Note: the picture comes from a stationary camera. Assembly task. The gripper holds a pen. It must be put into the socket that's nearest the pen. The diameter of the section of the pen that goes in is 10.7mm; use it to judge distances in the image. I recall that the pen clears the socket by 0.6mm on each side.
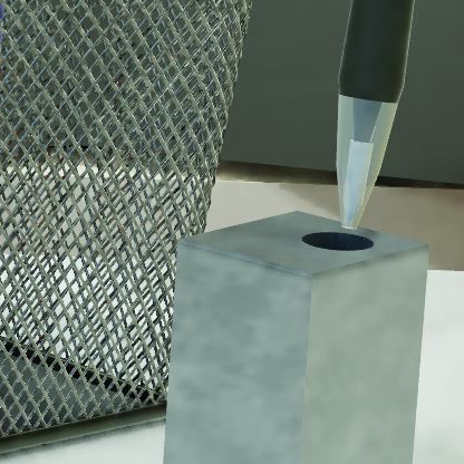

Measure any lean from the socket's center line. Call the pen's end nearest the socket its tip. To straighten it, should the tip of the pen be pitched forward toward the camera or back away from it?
The tip should be pitched back away from the camera.
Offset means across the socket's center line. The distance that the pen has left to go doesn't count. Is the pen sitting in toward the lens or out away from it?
out
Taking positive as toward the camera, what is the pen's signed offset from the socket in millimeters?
-2 mm
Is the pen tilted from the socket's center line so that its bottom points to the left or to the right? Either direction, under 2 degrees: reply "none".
left
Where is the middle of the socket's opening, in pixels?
(337, 241)
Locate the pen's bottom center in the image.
(348, 227)
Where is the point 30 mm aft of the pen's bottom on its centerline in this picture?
(376, 46)
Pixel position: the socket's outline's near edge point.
(337, 250)
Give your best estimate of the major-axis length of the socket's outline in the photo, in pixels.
73 px
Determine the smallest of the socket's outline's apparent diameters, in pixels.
18 px
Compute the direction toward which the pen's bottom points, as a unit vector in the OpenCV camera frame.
[-0.15, 0.99, 0.05]
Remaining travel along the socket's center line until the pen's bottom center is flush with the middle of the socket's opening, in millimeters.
2 mm
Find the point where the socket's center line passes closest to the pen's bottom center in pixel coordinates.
(338, 229)
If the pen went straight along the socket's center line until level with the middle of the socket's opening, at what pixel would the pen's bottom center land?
(348, 239)
